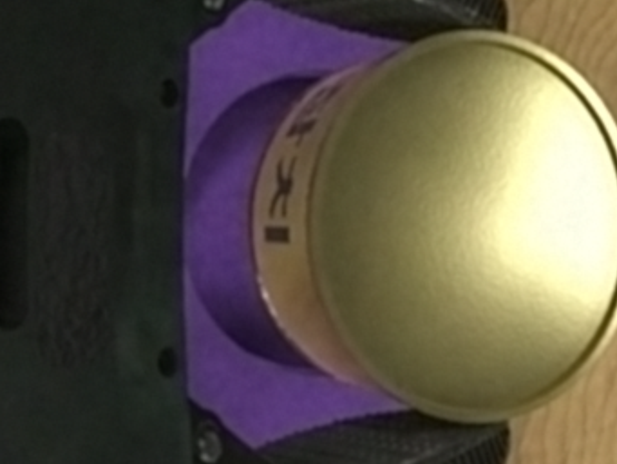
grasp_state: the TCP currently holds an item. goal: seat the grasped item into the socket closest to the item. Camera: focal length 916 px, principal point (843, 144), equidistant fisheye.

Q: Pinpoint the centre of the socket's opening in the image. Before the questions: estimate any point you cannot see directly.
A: (325, 223)

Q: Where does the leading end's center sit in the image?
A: (400, 226)

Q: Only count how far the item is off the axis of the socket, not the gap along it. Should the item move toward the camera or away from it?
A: toward

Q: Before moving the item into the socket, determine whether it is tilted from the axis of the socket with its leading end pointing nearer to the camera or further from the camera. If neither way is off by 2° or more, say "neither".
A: nearer

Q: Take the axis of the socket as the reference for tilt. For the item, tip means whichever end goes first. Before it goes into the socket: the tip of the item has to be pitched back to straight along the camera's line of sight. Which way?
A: Away from the lens

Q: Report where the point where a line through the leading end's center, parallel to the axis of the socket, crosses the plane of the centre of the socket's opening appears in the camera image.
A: (357, 224)

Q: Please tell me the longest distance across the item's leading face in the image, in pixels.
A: 332

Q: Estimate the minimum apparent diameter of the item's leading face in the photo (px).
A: 286

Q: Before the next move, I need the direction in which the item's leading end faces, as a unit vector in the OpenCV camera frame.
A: [-0.81, 0.07, 0.59]

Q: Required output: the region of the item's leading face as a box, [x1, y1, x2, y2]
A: [246, 60, 533, 391]

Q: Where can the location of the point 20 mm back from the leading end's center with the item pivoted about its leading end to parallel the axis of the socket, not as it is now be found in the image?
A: (433, 227)

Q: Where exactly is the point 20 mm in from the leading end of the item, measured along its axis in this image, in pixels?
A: (442, 226)

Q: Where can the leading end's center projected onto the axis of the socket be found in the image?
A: (365, 224)

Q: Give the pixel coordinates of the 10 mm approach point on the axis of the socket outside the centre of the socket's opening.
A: (336, 223)
